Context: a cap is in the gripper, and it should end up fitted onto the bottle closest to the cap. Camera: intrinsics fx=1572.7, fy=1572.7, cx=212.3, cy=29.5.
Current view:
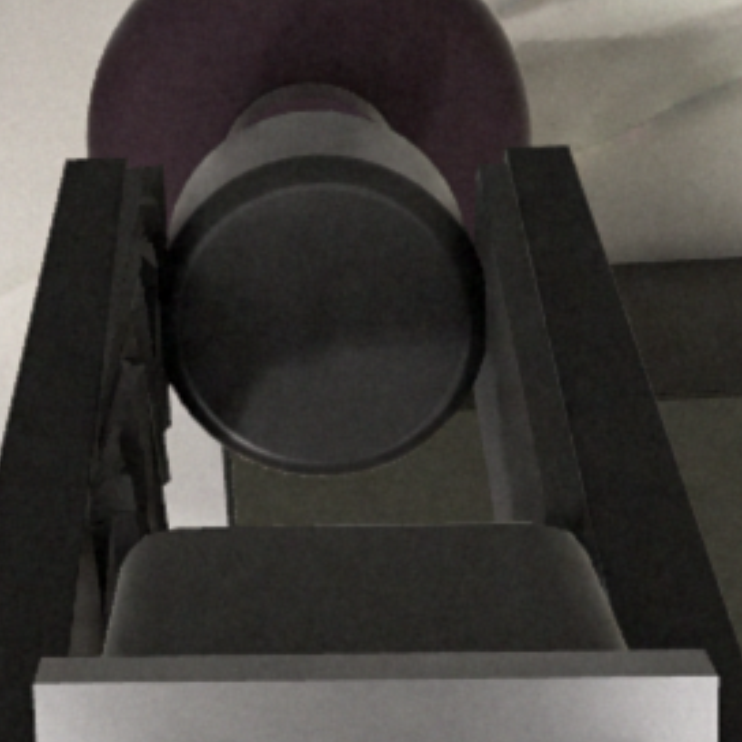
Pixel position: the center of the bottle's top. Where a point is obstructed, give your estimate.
(311, 191)

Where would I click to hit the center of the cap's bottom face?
(315, 255)

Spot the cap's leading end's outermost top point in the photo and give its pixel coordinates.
(317, 109)

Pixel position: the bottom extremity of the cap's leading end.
(314, 397)

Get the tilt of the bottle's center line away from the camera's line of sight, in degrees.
14.7 degrees

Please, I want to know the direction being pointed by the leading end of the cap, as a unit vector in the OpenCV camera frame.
[0.04, -0.16, 0.99]

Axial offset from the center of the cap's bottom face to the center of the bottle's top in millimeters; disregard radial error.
Can't tell exactly from nearly end-on: roughly 31 to 54 mm. A look from the side would help.

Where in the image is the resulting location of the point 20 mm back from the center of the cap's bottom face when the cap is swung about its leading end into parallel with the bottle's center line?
(320, 313)

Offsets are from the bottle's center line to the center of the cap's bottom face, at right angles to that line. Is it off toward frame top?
Yes

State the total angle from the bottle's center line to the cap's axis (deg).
0.5 degrees
